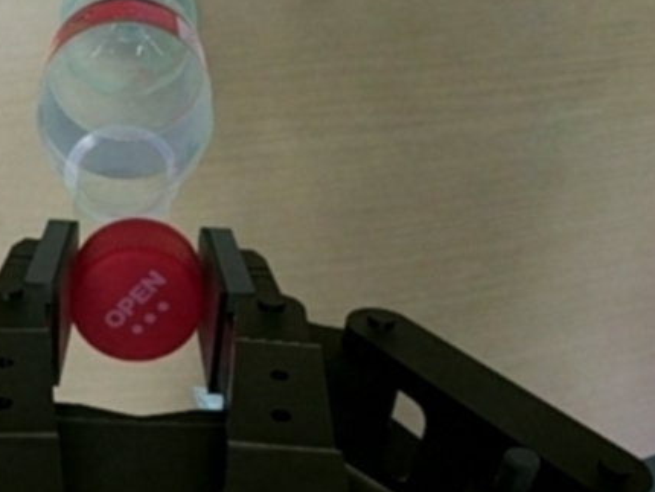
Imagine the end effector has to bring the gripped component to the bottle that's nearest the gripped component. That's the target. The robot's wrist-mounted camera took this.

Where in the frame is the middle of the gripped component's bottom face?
(137, 276)

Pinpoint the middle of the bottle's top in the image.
(122, 177)

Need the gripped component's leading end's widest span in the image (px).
128 px

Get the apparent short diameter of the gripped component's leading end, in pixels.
112 px

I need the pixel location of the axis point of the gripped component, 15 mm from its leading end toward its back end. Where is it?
(136, 309)

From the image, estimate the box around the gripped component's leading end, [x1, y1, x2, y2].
[73, 217, 201, 329]

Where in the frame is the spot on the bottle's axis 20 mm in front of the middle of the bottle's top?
(120, 220)

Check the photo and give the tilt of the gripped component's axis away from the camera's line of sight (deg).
28°

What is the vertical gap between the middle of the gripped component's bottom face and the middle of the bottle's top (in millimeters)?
41 mm

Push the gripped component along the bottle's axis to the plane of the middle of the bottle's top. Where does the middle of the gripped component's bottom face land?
(137, 179)

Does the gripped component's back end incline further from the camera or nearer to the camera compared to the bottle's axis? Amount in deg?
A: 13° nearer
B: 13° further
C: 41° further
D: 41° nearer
A

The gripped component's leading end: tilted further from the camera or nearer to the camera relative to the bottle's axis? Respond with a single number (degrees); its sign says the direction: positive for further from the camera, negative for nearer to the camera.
+13

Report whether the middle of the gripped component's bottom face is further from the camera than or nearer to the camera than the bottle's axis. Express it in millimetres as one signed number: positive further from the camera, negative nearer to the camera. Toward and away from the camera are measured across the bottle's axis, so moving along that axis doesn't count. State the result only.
0

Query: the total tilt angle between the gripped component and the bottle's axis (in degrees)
13°
